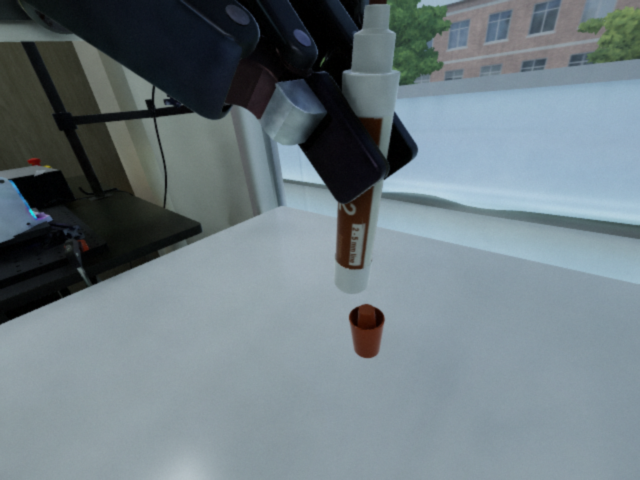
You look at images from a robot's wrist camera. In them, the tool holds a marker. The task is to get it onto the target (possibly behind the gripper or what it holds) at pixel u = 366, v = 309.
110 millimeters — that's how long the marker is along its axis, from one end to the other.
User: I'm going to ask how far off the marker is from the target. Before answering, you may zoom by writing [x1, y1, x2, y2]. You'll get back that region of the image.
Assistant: [270, 240, 400, 370]
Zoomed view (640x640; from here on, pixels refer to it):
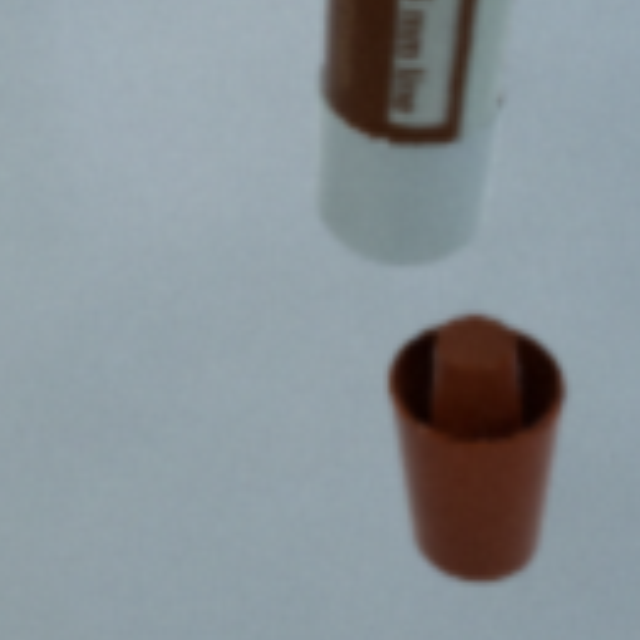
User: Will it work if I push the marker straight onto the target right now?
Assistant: Not yet. Tilt the marker's top 5.3° left and 10.1° to the far side, pivoting on its lower end. Move the marker 8 mm right and 2 mm to the near side. Then guide it straight on.
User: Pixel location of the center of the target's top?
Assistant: (475,340)
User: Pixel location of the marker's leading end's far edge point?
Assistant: (401,144)
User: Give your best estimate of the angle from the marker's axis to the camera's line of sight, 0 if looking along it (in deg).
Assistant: 43.7
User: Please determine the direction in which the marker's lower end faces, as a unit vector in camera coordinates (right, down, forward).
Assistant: [0.01, 0.79, 0.61]
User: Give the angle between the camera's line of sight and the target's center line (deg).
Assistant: 48.3
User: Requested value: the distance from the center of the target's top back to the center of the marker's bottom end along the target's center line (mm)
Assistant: 16
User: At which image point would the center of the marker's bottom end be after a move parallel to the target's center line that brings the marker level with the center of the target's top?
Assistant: (404,323)
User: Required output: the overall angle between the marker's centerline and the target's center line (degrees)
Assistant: 11.4
